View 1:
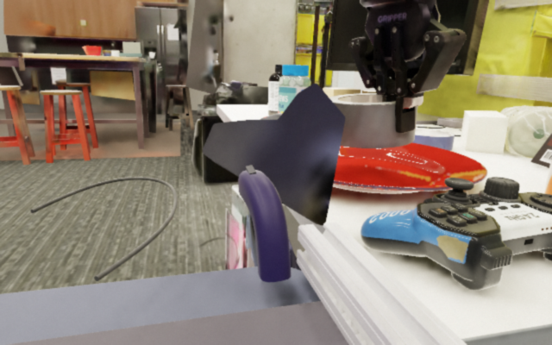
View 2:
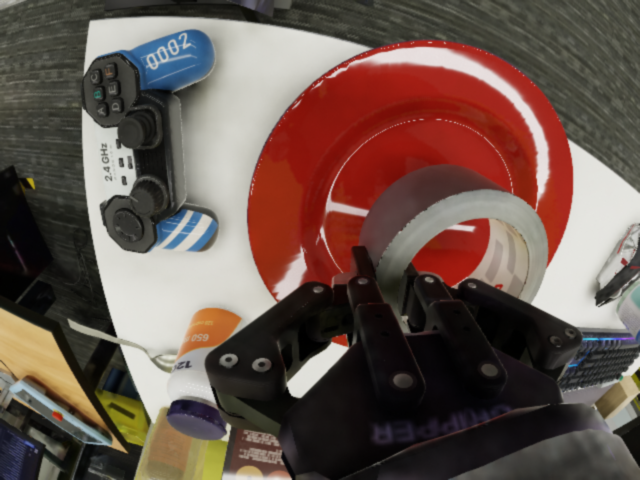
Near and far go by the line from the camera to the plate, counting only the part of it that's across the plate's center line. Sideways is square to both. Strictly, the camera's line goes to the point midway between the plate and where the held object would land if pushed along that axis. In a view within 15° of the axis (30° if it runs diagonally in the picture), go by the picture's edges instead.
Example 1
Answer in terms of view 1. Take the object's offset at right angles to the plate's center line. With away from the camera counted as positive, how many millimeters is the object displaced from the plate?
-10.3 mm

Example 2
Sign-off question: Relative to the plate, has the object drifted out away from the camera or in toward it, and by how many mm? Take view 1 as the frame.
In toward the camera, 10.3 mm

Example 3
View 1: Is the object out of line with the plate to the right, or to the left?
left

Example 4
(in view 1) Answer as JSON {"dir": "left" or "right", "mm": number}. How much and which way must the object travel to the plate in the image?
{"dir": "right", "mm": 2.5}

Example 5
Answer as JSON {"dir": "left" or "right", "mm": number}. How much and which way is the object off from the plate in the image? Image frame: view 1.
{"dir": "left", "mm": 2.5}

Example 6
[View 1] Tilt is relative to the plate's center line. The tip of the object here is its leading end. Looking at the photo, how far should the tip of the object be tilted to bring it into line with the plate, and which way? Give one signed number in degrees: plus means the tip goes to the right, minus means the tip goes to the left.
-4°

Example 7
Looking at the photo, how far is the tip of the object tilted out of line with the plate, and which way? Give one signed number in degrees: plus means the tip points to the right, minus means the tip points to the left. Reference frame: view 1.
4°

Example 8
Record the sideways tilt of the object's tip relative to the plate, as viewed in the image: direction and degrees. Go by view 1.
Right, 4°

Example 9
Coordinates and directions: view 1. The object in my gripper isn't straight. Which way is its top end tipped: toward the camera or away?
Toward the camera.

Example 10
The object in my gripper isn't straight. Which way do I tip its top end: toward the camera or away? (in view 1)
Away from the camera.

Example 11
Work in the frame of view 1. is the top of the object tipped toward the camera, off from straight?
yes
